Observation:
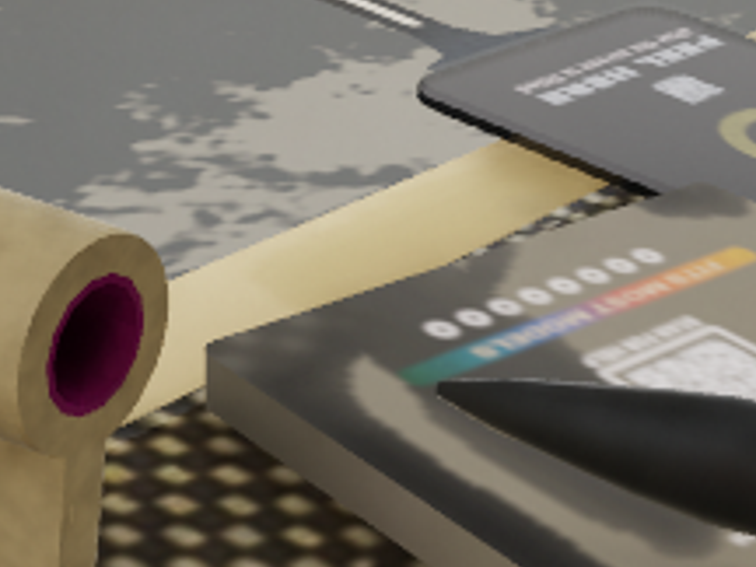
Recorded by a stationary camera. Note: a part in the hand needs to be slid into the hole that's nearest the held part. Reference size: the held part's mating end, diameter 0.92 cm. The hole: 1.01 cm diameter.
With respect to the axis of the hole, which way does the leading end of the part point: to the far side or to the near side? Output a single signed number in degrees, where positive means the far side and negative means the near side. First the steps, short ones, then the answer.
Leading end at [440, 388]
20 mm back along its center line: [690, 452]
If it were straight, that would be at [691, 474]
The difference has a component of 6.4 px to the near side
At about 4.11 px/mm, that's 6.4 / 4.11 = 1.6 mm
Its back end leans asin(1.6 / 20) = 5° that way, so its leading end points to the far side
Final answer: 5
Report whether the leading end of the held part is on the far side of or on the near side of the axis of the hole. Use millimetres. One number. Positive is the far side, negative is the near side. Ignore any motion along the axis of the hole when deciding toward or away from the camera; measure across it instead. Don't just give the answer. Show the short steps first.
Leading end at [440, 388], hole at [96, 345]
Gap along the axis ≈ 29.6 mm
Pushed straight in, it lands at [98, 272]
Its miss has a component of 24.7 px to the near side
Scale that way ≈ 7.48 px/mm
Offset = 24.7 / 7.48 = 3.3 mm
Final answer: -3.3
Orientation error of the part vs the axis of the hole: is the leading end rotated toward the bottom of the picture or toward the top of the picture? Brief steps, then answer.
Leading end at [440, 388]
20 mm back along its center line: [690, 452]
If it were straight, that would be at [691, 474]
The difference has a component of 19.8 px toward the top of the picture
At about 14.43 px/mm, that's 19.8 / 14.43 = 1.4 mm
Its back end leans asin(1.4 / 20) = 4° that way, so its leading end points toward the bottom of the picture
Final answer: down
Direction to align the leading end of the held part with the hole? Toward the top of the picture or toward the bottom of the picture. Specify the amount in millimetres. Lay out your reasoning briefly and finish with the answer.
Leading end at [440, 388], hole at [96, 345]
Gap along the axis ≈ 29.6 mm
Pushed straight in, it lands at [98, 272]
Its miss has a component of 69.7 px toward the top of the picture
Scale that way ≈ 13.11 px/mm
Offset = 69.7 / 13.11 = 5.3 mm
Final answer: down, 5.3 mm
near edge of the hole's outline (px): [59, 334]
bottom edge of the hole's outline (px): [73, 407]
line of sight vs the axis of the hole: 57 deg
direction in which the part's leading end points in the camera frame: [-0.92, -0.21, 0.32]
